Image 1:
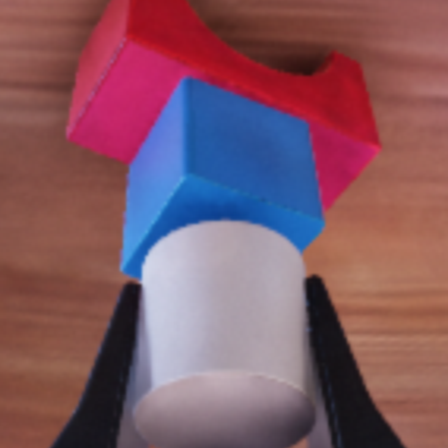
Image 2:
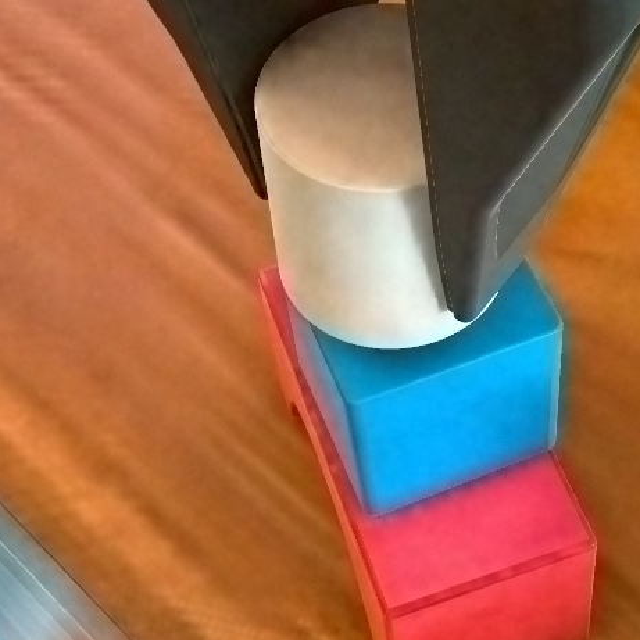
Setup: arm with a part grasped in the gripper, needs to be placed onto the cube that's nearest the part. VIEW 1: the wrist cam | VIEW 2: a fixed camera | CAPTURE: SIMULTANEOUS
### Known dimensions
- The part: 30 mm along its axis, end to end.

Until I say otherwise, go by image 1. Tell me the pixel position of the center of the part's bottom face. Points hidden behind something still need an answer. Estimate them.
(223, 274)

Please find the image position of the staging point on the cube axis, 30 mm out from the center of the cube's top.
(224, 386)

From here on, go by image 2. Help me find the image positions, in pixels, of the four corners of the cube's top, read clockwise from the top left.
(270, 236), (474, 167), (567, 327), (346, 408)

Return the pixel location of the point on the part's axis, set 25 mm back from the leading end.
(384, 119)

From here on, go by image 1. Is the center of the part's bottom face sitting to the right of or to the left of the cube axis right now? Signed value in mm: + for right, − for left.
+0.4

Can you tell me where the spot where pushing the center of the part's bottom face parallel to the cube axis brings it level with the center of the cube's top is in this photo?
(222, 238)

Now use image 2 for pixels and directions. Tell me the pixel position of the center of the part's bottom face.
(392, 254)

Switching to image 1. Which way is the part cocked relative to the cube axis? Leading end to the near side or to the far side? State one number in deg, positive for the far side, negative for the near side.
-1

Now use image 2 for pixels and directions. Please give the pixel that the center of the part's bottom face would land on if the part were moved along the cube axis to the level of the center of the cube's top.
(396, 295)

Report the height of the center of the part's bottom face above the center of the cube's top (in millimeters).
8.5 mm

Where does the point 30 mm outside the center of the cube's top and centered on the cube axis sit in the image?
(402, 126)

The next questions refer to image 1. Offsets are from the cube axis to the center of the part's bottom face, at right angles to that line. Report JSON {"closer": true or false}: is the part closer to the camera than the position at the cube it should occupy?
{"closer": true}

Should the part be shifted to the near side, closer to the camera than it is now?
No

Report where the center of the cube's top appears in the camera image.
(221, 249)

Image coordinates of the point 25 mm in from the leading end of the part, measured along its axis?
(224, 395)

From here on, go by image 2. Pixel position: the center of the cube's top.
(414, 280)

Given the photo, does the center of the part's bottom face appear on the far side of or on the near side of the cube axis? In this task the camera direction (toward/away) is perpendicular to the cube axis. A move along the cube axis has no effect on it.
near side

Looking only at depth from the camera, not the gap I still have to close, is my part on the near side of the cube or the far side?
It's on the near side.
